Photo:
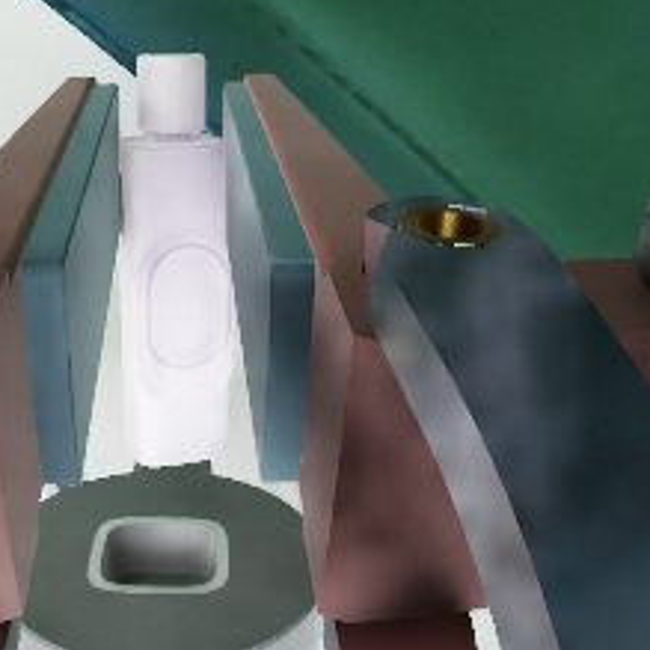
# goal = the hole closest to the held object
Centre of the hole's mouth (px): (159, 553)
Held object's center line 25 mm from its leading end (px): (174, 287)
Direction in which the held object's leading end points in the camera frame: [0.02, 0.97, 0.25]
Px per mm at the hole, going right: 6.8
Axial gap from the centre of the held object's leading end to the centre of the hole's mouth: 0.0135 m
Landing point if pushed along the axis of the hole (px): (176, 519)
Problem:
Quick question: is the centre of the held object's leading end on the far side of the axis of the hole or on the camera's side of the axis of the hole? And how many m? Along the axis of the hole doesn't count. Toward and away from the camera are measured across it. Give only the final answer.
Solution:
0.0089 m to the far side
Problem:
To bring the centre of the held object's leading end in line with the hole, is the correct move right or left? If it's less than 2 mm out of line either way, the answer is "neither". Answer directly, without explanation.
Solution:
Left
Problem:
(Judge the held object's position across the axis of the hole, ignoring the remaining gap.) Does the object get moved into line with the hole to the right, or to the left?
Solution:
left
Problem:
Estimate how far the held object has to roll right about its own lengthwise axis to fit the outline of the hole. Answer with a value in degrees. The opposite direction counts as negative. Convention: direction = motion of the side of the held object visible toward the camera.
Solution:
-17
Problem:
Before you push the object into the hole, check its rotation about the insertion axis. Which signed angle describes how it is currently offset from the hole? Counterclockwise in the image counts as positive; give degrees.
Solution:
+17°
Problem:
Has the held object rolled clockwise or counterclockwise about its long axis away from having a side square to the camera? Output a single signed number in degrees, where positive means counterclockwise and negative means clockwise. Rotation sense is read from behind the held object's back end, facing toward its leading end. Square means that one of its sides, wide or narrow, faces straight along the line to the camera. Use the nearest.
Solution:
15
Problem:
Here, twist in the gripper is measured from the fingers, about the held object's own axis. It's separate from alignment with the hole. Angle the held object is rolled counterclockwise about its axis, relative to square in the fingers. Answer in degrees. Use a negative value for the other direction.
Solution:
15
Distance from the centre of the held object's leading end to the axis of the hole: 0.0094 m
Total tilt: 1 deg
